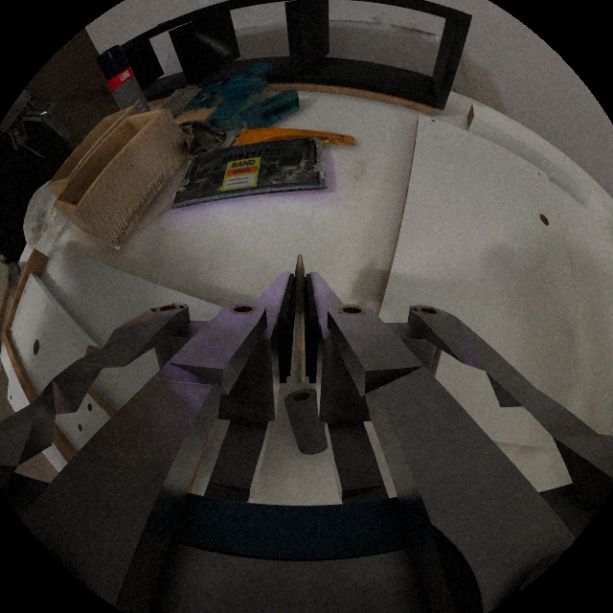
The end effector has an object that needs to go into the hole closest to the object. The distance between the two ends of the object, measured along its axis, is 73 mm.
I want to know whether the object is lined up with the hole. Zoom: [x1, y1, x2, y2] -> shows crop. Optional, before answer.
[240, 310, 350, 420]
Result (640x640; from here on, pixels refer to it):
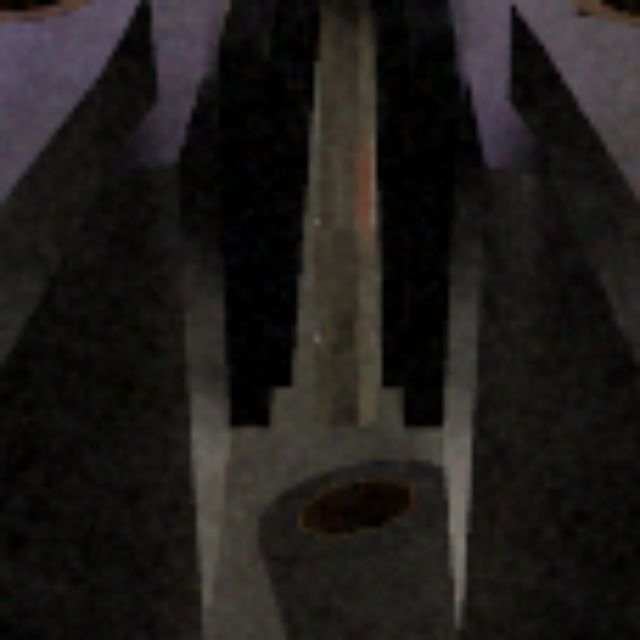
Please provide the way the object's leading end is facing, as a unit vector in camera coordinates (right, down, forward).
[-0.01, 0.99, 0.11]
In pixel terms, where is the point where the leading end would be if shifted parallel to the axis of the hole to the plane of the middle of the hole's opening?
(368, 507)
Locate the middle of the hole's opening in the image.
(357, 506)
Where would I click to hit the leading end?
(345, 416)
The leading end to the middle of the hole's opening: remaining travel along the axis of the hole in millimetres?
10.7 mm
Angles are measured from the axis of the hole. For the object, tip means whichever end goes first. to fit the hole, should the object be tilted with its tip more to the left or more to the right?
right
